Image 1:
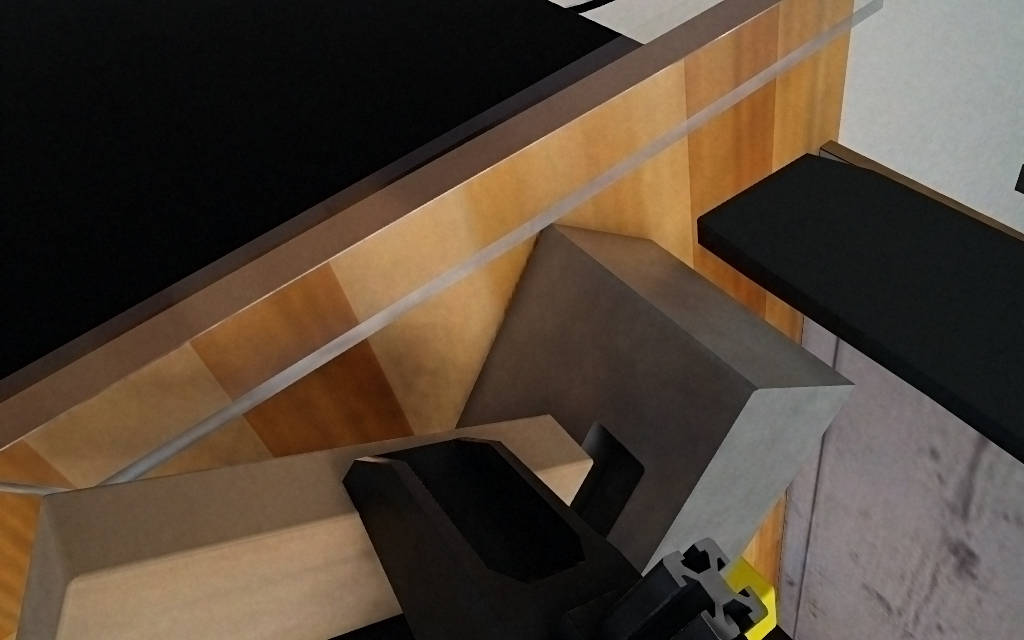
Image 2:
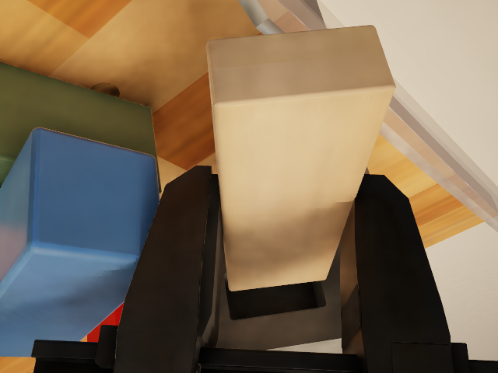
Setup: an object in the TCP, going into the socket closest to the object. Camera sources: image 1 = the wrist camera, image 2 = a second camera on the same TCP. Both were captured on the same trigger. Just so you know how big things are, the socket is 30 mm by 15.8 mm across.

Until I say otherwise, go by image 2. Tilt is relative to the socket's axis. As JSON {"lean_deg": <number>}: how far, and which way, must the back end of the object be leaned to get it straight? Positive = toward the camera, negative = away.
{"lean_deg": -2}

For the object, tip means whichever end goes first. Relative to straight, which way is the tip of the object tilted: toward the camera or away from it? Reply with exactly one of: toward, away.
away

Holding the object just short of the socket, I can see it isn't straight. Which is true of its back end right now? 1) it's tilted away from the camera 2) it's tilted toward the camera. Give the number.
2

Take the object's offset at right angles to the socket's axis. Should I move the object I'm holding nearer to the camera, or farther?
I should move it nearer.

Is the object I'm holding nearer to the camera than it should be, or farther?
It's farther than it should be.

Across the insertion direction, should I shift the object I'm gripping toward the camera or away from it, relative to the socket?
I should shift it toward the camera.

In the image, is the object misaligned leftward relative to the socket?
Yes

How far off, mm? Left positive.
1.0 mm

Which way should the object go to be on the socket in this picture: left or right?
right

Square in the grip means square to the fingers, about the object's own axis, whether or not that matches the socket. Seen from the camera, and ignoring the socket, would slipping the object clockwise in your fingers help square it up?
Yes

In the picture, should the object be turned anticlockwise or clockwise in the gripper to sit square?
clockwise

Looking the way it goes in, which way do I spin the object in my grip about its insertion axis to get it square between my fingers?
Clockwise

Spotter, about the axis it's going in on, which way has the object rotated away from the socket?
Clockwise
